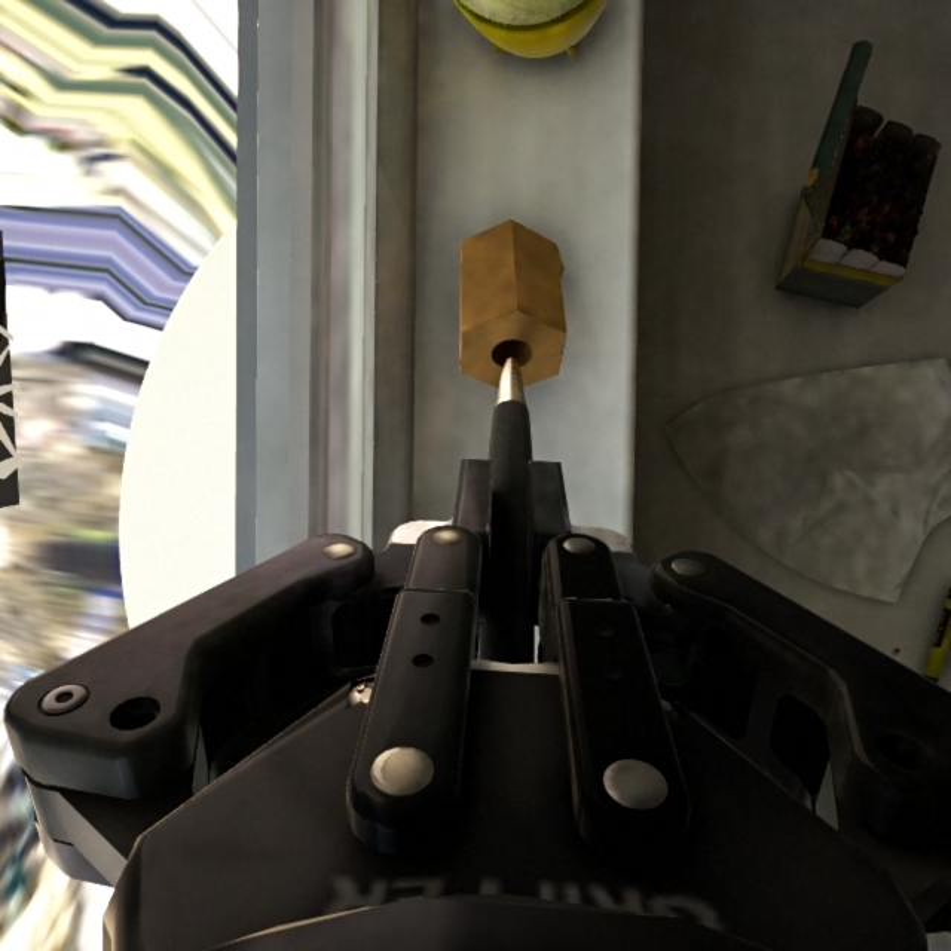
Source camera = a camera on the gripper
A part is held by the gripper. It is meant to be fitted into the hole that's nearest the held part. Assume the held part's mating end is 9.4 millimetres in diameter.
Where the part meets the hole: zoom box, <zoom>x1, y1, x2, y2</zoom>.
<zoom>430, 320, 600, 490</zoom>
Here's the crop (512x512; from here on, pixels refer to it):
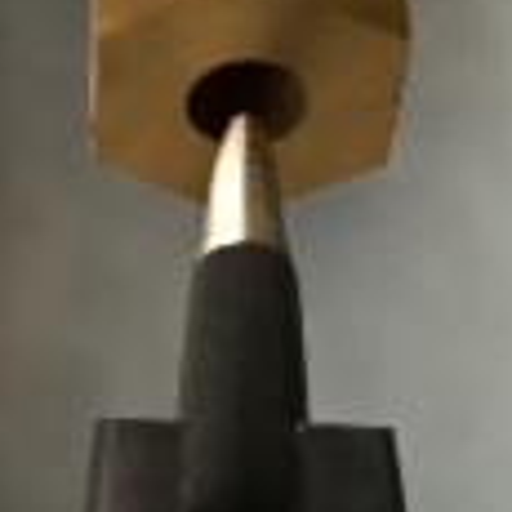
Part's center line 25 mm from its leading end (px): x=243, y=293
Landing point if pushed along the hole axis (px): x=244, y=91
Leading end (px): x=246, y=126
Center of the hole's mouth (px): x=247, y=104
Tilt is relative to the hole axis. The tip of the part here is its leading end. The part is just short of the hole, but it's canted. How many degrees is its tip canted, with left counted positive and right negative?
-3°
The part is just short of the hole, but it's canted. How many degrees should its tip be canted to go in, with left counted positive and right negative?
+3°
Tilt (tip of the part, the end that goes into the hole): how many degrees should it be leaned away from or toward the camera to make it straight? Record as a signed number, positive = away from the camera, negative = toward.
-10°
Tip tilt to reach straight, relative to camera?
10° toward the camera.
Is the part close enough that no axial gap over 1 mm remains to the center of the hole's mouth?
No
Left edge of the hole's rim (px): x=185, y=108
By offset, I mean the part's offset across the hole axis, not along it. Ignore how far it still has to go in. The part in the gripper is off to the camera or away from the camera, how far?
To the camera, 1.8 mm.
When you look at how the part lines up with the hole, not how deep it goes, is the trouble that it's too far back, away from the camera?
No
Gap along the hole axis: 4.7 mm
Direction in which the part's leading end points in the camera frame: [0.04, -0.71, 0.70]
